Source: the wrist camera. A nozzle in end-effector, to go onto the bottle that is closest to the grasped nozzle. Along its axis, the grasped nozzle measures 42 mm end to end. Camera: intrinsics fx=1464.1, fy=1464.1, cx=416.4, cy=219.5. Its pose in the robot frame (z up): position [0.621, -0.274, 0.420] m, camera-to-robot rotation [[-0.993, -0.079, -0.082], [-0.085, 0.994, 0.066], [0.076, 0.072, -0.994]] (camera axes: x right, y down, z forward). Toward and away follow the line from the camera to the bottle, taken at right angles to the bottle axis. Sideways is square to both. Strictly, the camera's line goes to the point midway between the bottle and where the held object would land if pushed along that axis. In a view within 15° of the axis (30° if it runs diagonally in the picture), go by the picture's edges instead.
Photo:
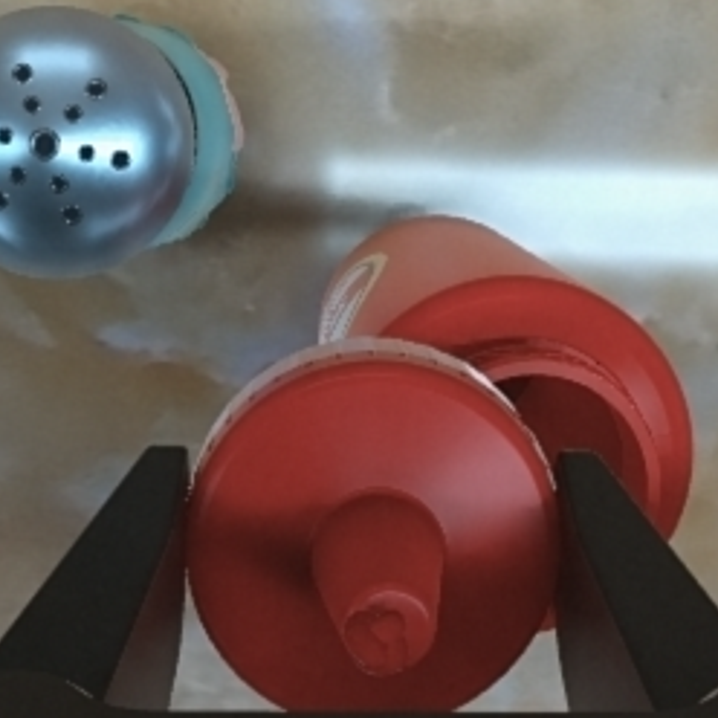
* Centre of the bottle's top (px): x=532, y=490
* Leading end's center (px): x=368, y=510
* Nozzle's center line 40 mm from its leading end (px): x=391, y=643
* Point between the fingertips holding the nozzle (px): x=353, y=482
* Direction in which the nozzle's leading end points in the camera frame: [-0.08, -0.08, 0.99]
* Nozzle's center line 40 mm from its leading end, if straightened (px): x=389, y=641
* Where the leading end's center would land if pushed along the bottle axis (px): x=365, y=493

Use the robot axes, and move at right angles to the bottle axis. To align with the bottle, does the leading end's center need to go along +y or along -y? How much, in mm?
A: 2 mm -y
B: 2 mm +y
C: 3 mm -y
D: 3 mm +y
A

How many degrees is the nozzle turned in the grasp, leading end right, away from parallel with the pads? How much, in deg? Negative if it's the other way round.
-2

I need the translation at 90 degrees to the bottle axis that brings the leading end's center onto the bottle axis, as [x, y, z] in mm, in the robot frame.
[-19.2, -1.6, 0.0]

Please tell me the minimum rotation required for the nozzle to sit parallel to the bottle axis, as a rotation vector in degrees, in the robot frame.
[0, 0, 0]

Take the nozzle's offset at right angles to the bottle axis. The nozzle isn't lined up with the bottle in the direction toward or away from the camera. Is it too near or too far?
Too near

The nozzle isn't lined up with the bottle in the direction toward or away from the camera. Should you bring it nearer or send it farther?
Farther
